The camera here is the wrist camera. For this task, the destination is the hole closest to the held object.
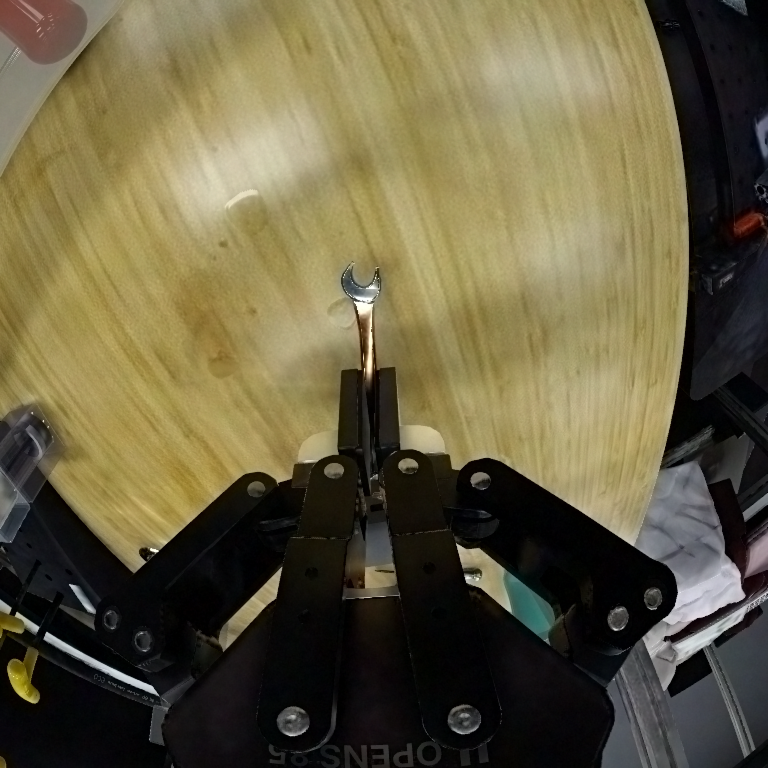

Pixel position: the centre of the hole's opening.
(384, 506)
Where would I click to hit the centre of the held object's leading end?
(383, 498)
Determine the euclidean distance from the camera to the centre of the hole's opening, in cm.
15.3 cm
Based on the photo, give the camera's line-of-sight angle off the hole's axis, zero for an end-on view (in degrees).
38
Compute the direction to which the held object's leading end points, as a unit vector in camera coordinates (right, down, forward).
[0.08, 0.94, 0.34]
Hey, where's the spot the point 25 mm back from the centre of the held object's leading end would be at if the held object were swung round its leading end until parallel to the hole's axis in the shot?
(373, 453)
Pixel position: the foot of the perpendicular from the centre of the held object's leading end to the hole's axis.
(382, 498)
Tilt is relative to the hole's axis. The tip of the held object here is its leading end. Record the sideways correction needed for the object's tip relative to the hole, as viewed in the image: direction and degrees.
Right, 5°
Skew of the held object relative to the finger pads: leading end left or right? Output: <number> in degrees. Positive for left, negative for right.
0
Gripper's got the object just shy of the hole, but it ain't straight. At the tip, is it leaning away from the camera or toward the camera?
Toward
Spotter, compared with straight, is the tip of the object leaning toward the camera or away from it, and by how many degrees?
Toward the camera, 13°
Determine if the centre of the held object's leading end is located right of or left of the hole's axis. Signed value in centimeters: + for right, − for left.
0.01
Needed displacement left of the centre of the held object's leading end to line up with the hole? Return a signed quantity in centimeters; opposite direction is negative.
0.01
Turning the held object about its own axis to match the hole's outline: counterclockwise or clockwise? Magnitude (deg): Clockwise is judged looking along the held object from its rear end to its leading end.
2° counterclockwise
